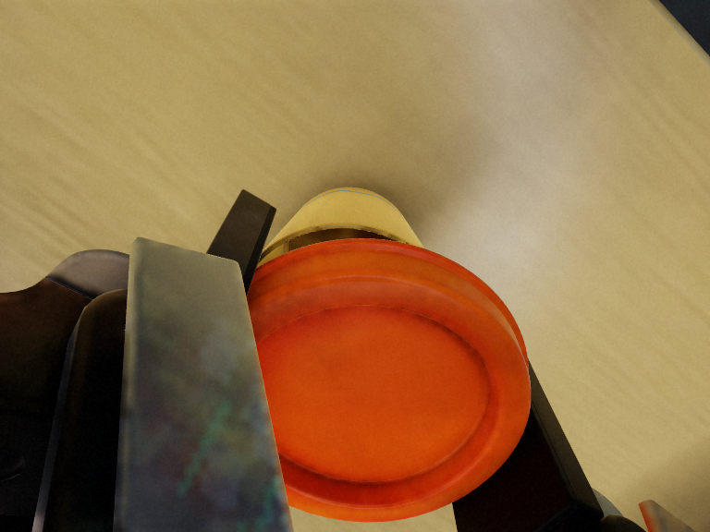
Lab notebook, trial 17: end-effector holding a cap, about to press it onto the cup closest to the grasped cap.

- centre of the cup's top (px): x=346, y=338
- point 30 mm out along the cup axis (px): x=355, y=437

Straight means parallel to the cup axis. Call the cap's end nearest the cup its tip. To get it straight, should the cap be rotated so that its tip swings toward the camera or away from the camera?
Away from the camera

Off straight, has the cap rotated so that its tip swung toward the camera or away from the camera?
Toward the camera

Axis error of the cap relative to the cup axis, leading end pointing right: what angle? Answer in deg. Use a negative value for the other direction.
+3
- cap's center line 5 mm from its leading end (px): x=364, y=405
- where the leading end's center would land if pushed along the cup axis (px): x=356, y=338
